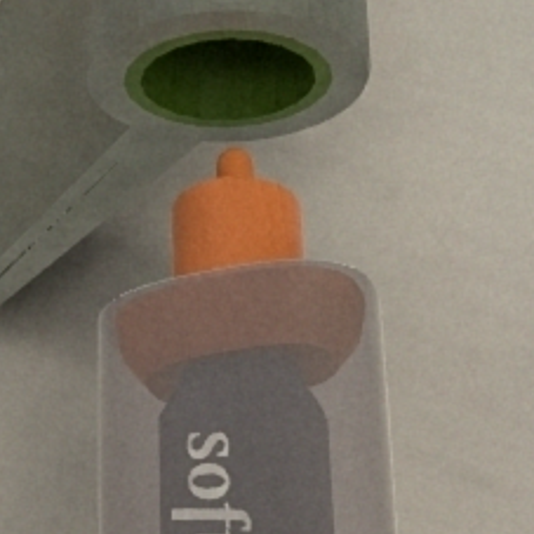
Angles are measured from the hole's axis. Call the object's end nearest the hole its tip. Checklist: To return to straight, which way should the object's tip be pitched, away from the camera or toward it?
The tip should be pitched 11° toward the camera.

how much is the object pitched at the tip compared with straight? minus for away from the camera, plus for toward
-11°

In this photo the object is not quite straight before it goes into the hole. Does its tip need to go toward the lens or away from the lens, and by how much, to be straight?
Toward the lens, 11°
